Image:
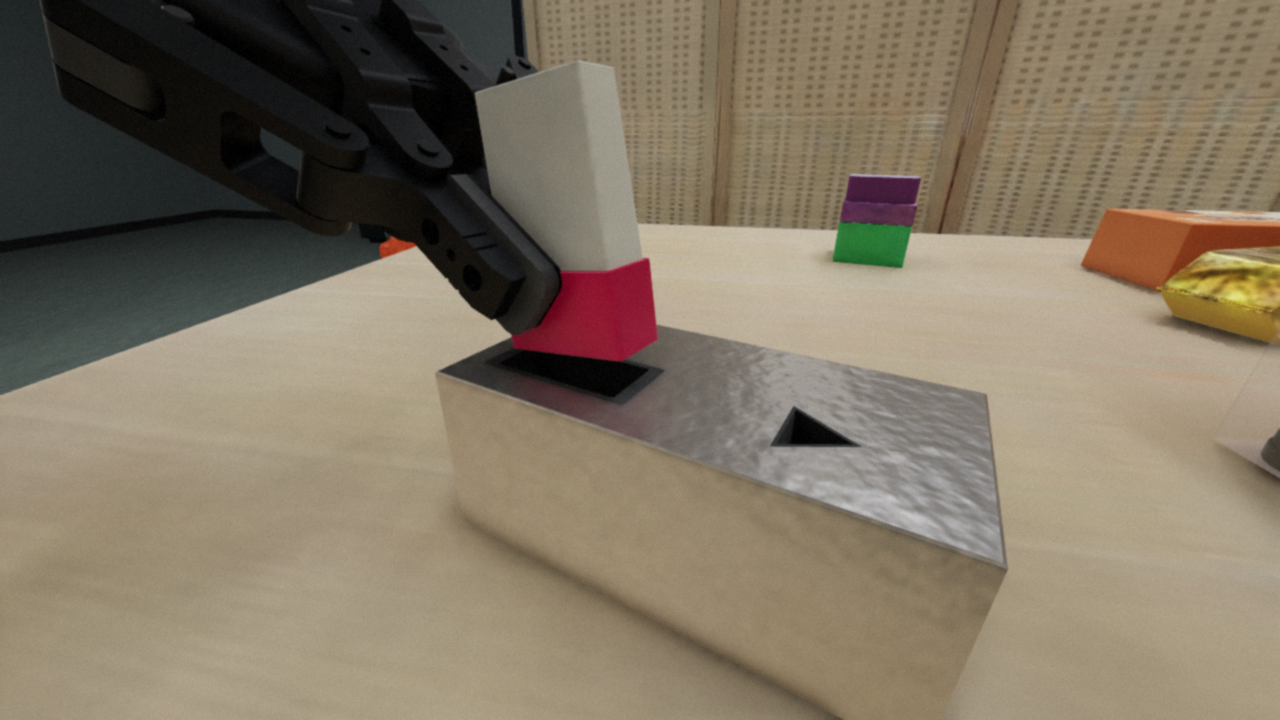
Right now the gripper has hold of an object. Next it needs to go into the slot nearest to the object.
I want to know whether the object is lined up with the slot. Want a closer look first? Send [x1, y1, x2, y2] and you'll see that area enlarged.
[380, 10, 870, 500]
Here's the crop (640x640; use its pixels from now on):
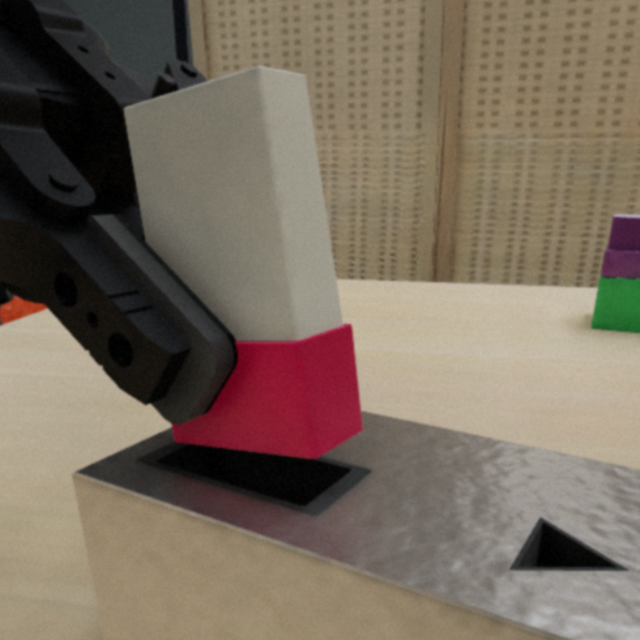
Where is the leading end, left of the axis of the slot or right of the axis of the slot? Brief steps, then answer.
Leading end at (266,436), slot at (252,465)
Gap along the axis ≈ 7.7 mm
Pushed straight in, it lands at (268,469)
Its miss has a component of 15.3 px right
Scale that way ≈ 4.6 px/mm
Offset = 15.3 / 4.6 = 3.3 mm
Answer: right
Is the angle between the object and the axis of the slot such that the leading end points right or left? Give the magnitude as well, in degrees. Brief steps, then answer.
Leading end at (266,436)
50 mm back along its center line: (225,182)
If it were straight, that would be at (253,180)
The difference has a component of 28.7 px left
At about 5.54 px/mm, that's 28.7 / 5.54 = 5.2 mm
Its rear end leans asin(5.2 / 50) = 6° that way, so its leading end points right
Answer: right, 6°
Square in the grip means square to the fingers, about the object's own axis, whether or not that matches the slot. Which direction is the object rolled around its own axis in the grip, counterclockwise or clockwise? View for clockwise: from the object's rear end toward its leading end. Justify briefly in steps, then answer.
Across its leading end, its midline runs from (202,429) to (341,444)
Square in the fingers, that would run from (200,430) to (343,443)
So it's rolled about 2° clockwise
Answer: clockwise
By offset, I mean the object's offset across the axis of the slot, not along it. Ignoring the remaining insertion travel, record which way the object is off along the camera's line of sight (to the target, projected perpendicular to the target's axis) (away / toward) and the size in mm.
Toward, 2.4 mm
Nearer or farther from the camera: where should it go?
farther
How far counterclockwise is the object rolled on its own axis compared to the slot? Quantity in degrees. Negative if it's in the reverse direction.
-3
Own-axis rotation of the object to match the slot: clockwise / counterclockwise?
counterclockwise
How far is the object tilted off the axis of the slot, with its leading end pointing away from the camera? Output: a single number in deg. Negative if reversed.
-6
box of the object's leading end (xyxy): [173, 418, 364, 460]
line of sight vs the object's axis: 73°
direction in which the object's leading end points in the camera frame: [0.11, 0.93, 0.34]
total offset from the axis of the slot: 4.1 mm
